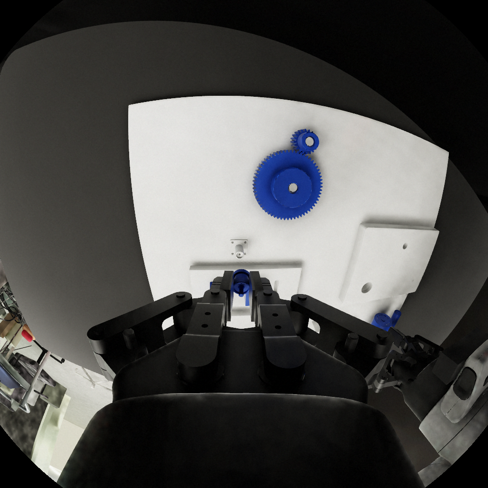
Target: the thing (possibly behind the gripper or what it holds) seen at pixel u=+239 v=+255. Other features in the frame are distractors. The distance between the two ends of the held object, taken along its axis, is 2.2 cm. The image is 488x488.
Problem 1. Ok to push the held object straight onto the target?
Not yet. Swing the held object's back end 5 degrees to the right and 4 degrees toward the viewer, pivoting on its leading end. Move the held object 0.6 mm to the right and 2.5 mm toward the viewer. Then guide it straight on.
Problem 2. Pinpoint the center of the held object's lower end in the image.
(241, 275)
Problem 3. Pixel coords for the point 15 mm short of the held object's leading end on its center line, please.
(241, 288)
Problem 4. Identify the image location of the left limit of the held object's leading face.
(232, 276)
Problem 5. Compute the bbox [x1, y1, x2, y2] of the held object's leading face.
[232, 268, 250, 282]
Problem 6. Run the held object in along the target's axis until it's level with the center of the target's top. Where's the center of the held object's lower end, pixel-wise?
(239, 257)
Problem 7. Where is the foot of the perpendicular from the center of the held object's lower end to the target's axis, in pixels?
(241, 273)
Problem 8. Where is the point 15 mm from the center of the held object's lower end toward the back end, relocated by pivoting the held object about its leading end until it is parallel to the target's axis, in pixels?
(242, 287)
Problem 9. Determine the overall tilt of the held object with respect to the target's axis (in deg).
7
